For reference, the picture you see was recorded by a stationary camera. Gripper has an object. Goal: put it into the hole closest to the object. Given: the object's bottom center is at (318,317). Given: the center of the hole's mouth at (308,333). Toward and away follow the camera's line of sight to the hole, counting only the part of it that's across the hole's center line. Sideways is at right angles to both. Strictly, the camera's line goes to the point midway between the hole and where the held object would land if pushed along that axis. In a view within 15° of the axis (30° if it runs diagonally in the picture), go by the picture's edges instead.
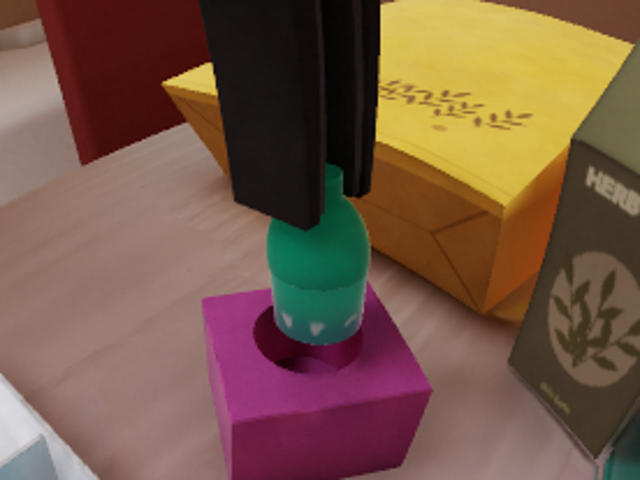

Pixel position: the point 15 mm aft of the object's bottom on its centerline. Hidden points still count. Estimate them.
(318,269)
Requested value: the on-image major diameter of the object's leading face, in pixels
87 px
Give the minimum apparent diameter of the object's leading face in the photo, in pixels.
54 px
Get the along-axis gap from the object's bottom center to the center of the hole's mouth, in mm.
7.8 mm
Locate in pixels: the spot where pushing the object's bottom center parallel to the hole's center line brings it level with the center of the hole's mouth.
(315,339)
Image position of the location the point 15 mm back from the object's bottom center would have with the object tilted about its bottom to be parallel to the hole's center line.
(322,271)
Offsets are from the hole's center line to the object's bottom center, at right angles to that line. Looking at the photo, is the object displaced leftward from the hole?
No
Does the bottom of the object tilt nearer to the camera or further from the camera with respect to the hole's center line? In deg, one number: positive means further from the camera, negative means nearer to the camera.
-2
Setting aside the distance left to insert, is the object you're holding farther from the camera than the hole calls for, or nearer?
Nearer
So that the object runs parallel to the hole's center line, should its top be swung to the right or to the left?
right
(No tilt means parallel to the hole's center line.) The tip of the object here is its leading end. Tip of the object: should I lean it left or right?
Left.
